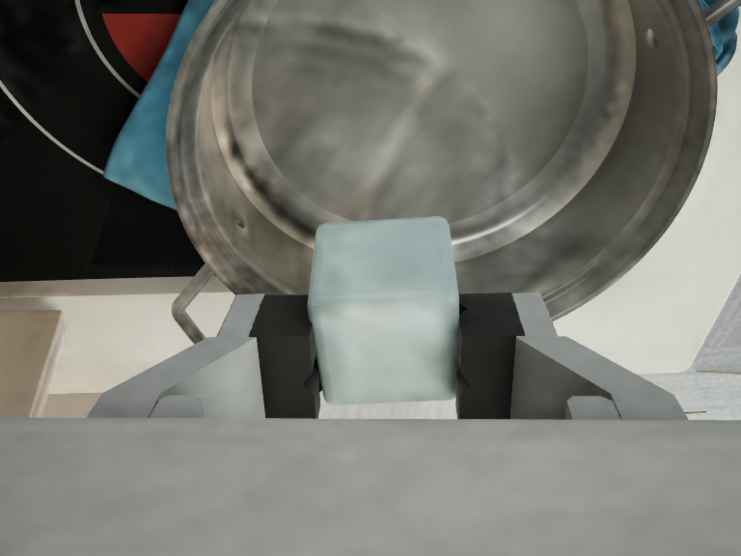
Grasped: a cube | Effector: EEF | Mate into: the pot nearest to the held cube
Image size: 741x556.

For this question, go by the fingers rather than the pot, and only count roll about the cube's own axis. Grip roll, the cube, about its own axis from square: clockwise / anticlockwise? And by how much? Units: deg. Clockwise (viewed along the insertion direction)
anticlockwise, 3°

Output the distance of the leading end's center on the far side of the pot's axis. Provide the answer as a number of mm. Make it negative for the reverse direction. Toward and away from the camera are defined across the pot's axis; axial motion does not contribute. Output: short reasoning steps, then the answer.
Leading end at [385, 269], pot at [443, 176]
Gap along the axis ≈ 8.9 mm
Pushed straight in, it lands at [381, 239]
Its miss has a component of 47.4 px further from the camera
Scale that way ≈ 4.06 px/mm
Offset = 47.4 / 4.06 = 11.7 mm
Answer: 11.7

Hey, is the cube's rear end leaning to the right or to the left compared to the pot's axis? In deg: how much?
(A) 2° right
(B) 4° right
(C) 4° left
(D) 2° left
C

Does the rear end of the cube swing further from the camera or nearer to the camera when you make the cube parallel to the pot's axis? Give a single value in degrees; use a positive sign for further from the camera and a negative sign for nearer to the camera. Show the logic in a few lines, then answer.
Leading end at [385, 269]
20 mm back along its center line: [386, 342]
If it were straight, that would be at [398, 348]
The difference has a component of 7.5 px nearer to the camera
At about 3.89 px/mm, that's 7.5 / 3.89 = 1.9 mm
Its rear end leans asin(1.9 / 20) = 5° that way, so its leading end points further from the camera
Answer: 5

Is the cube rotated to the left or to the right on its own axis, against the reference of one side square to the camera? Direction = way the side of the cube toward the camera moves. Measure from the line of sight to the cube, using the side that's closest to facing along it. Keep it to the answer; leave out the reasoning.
left

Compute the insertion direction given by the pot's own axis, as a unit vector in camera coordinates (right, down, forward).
[-0.09, -0.69, 0.72]

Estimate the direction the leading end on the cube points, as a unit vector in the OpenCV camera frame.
[0.01, -0.63, 0.78]

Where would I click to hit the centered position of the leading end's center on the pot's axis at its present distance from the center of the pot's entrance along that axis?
[451, 206]
